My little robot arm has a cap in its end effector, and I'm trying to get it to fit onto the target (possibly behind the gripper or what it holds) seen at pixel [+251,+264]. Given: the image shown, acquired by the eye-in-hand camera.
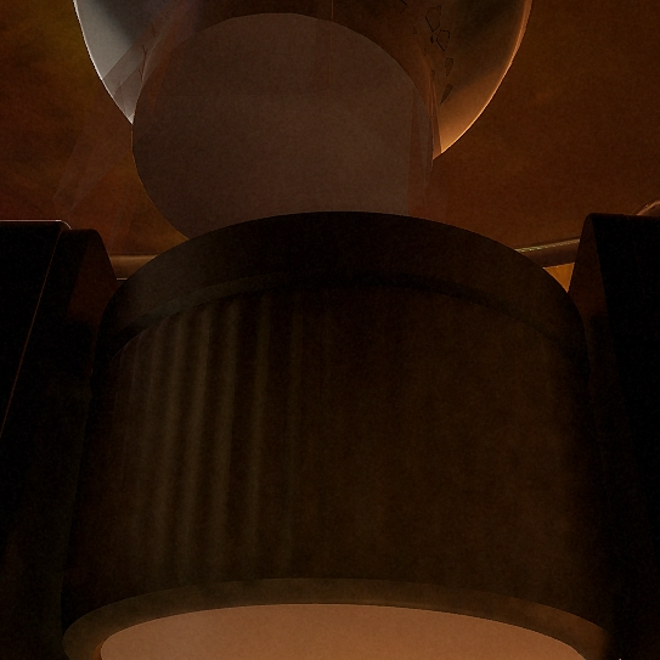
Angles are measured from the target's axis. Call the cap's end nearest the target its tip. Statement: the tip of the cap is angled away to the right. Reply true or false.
false

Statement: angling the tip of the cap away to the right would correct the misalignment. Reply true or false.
true

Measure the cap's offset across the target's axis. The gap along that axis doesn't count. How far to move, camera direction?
5 mm toward the camera.

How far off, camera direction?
5 mm too far from the camera.

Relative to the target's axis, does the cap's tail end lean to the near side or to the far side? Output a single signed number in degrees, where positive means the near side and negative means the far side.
-12.5
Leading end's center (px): (337, 370)
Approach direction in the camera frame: [0.07, -0.68, 0.73]
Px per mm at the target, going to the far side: 10.9
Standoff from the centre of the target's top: 5 mm
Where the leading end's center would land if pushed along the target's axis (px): (338, 318)
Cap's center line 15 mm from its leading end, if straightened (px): (332, 561)
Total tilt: 12.6°
